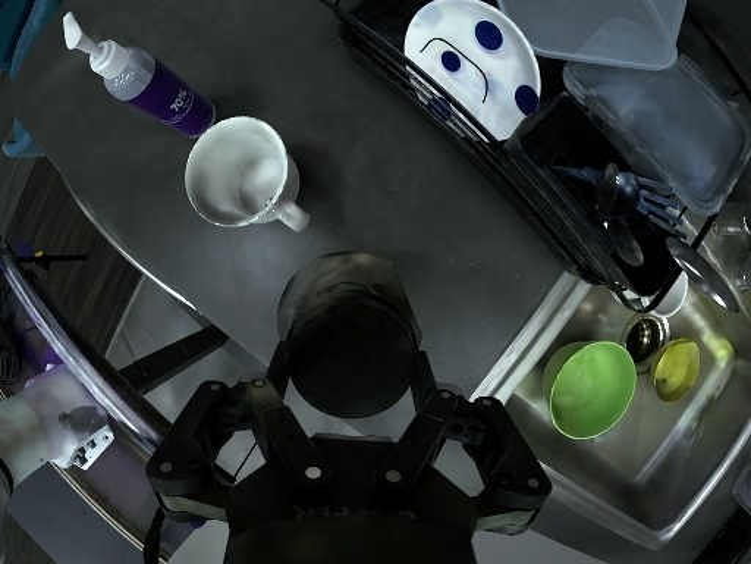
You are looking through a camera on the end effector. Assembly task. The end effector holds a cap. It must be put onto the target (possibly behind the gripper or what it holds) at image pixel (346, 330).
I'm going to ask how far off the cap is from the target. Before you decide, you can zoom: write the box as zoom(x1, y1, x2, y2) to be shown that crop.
zoom(240, 210, 470, 440)
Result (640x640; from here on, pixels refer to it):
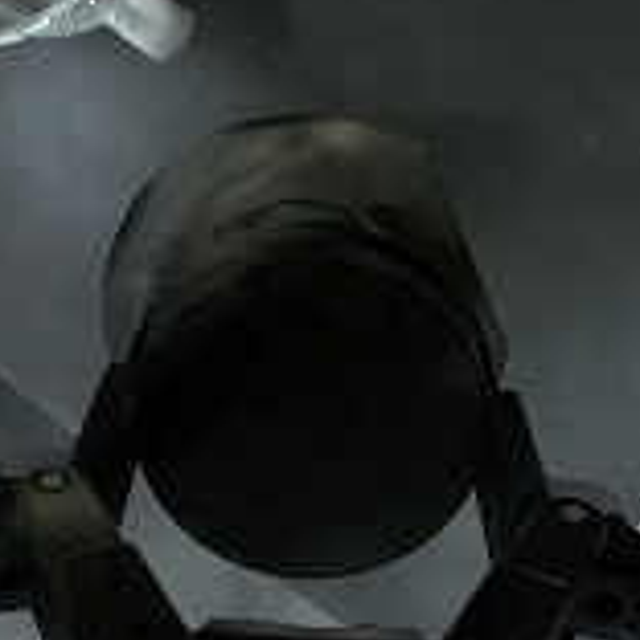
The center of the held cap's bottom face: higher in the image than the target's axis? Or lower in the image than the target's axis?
lower
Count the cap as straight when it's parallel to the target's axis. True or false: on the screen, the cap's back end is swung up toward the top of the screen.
False
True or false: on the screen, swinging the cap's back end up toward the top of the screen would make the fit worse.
False
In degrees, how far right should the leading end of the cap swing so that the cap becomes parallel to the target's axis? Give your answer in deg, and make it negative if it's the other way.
+4
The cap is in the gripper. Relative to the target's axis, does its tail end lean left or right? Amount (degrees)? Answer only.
right, 4 degrees
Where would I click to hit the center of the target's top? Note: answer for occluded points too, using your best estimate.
(297, 334)
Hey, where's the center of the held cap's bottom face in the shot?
(310, 395)
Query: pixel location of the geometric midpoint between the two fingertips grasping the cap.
(310, 405)
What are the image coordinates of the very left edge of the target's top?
(166, 332)
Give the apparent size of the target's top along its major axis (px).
265 px
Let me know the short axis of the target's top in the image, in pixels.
250 px
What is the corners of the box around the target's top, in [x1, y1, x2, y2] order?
[168, 204, 429, 458]
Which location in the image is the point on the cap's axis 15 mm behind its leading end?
(310, 426)
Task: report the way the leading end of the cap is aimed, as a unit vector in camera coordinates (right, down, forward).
[-0.06, -0.22, 0.97]
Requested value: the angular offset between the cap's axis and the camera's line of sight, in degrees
24 degrees
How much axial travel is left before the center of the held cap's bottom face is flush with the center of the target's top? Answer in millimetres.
Unclear from nearly end-on: probably 30 to 55 mm. A side view would help.
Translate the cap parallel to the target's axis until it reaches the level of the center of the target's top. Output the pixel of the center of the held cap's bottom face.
(323, 350)
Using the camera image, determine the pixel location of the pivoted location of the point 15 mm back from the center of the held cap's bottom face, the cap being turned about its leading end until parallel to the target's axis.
(303, 417)
